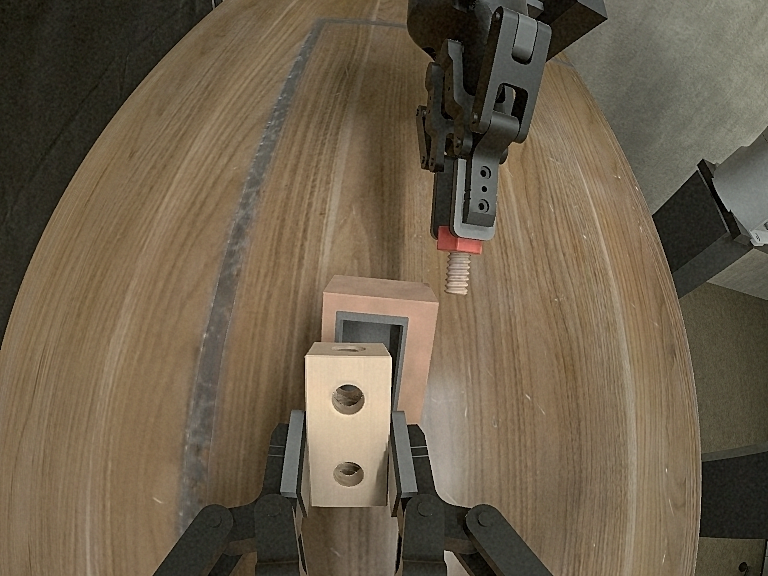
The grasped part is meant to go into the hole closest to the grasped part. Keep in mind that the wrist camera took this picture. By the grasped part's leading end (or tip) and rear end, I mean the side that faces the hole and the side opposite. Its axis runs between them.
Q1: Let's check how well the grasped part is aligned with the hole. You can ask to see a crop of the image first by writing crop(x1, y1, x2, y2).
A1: crop(220, 290, 470, 540)
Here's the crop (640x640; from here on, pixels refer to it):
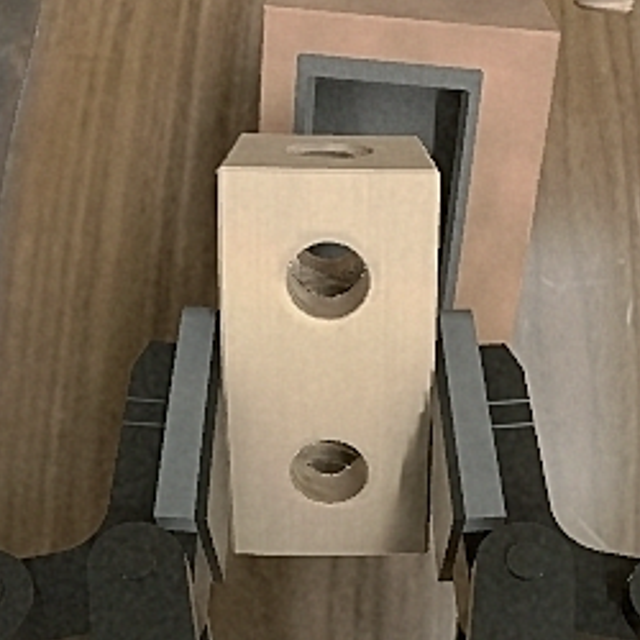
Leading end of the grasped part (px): [328, 310]
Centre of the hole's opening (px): [375, 229]
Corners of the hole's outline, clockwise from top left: [307, 75], [470, 90], [436, 359], [294, 346]
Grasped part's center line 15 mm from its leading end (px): [328, 343]
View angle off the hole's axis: 28.8 deg
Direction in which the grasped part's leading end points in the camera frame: [-0.10, 0.00, 1.00]
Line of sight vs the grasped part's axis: 20.1 deg
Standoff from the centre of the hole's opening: 30.2 mm
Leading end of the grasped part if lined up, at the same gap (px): [367, 312]
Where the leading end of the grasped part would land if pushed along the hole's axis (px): [342, 227]

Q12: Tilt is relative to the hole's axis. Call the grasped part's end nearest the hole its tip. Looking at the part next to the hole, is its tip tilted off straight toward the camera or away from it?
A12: Its tip is tilted off away from the camera.

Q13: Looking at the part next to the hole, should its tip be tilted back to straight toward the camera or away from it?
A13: Its tip should be tilted back toward the camera.

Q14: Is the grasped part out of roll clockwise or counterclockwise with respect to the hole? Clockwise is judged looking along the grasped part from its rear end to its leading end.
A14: Counterclockwise

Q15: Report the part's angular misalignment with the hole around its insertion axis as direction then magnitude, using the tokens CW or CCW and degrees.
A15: CCW 3.5

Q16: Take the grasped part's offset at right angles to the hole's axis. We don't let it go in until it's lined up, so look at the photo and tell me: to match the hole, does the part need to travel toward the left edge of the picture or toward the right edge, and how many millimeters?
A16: Toward the right edge, 6.7 mm

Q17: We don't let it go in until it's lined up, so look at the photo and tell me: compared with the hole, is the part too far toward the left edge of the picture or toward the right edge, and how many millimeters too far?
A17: Toward the left edge, 6.7 mm
